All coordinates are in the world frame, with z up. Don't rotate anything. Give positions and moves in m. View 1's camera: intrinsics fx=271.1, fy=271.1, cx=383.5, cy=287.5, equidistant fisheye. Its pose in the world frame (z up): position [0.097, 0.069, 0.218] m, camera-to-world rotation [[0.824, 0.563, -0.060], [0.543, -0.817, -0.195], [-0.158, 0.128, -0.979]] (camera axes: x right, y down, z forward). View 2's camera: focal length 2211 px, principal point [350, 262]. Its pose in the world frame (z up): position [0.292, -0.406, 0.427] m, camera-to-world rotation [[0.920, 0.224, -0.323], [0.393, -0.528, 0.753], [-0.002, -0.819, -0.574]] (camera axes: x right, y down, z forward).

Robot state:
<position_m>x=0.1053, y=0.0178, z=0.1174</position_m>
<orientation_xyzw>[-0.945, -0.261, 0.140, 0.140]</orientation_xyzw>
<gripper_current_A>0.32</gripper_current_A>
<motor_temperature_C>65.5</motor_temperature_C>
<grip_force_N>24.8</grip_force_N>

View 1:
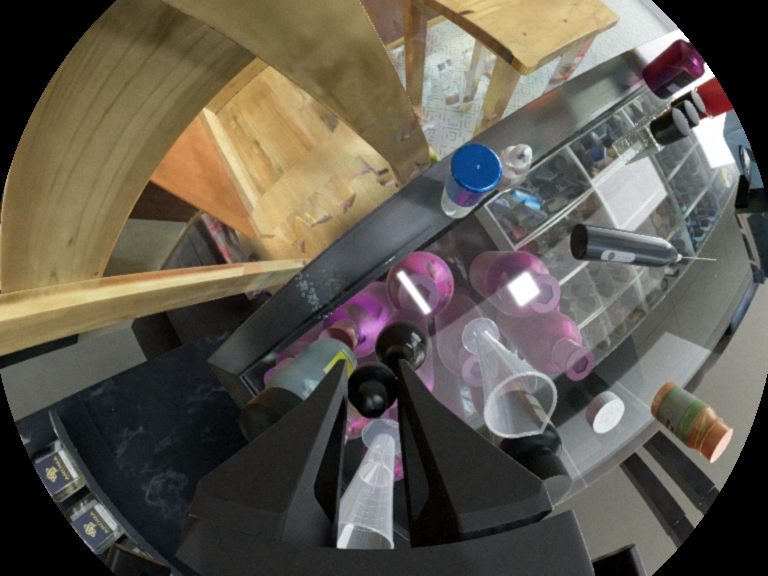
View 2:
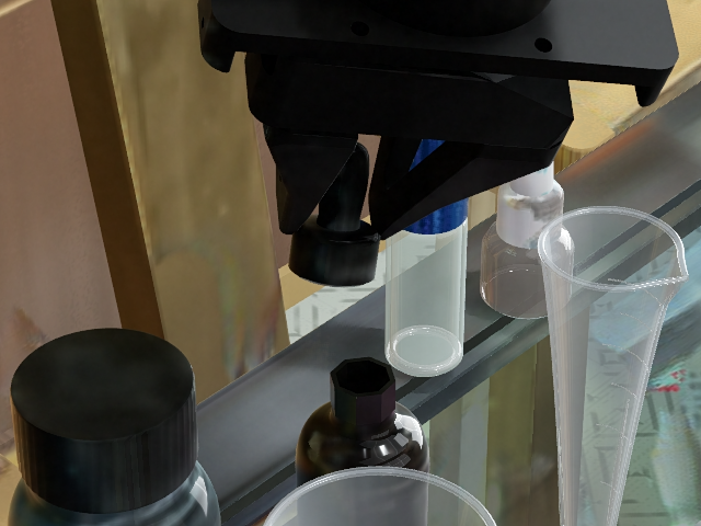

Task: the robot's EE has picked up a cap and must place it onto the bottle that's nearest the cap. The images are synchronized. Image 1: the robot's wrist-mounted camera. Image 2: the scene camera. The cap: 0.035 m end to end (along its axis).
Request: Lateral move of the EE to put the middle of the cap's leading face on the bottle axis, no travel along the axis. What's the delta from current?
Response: x=0.0079, y=0.0017, z=0.0000

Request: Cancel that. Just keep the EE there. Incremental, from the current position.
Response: x=0.0000, y=0.0000, z=0.0000
